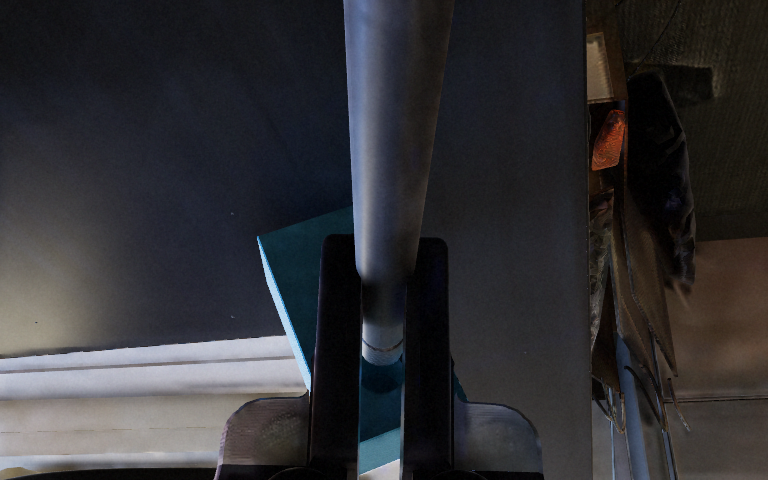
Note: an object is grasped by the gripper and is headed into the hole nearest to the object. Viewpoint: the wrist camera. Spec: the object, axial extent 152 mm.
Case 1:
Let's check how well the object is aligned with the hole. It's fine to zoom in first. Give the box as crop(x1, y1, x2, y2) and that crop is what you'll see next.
crop(270, 240, 460, 430)
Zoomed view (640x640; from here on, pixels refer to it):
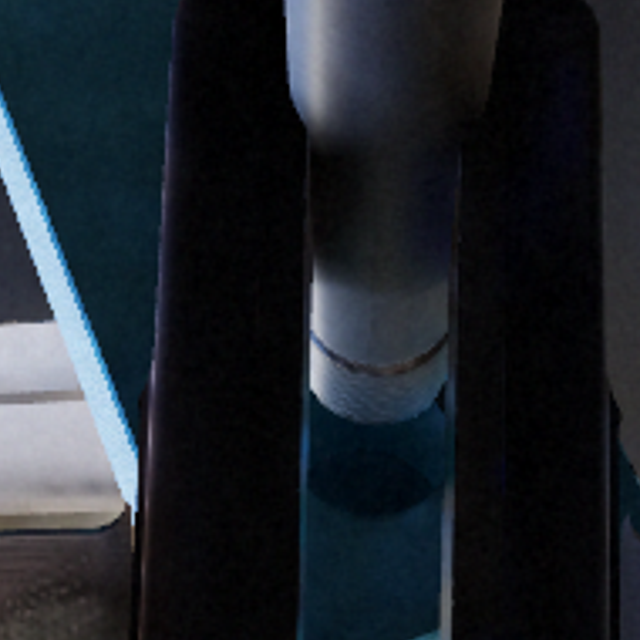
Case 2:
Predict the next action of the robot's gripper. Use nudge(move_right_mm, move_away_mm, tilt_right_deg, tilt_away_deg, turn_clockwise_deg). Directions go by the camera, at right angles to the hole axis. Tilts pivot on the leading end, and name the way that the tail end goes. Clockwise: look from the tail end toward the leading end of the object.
nudge(-0.1, -3.1, 0, 9, 0)
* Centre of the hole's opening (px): (370, 441)
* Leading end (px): (374, 360)
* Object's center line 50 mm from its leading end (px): (388, 86)
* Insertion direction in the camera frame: [-0.02, 0.51, 0.86]
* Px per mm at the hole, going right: 15.7
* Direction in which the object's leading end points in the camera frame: [-0.02, 0.37, 0.93]
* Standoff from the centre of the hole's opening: 5.9 mm
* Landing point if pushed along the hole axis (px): (373, 396)
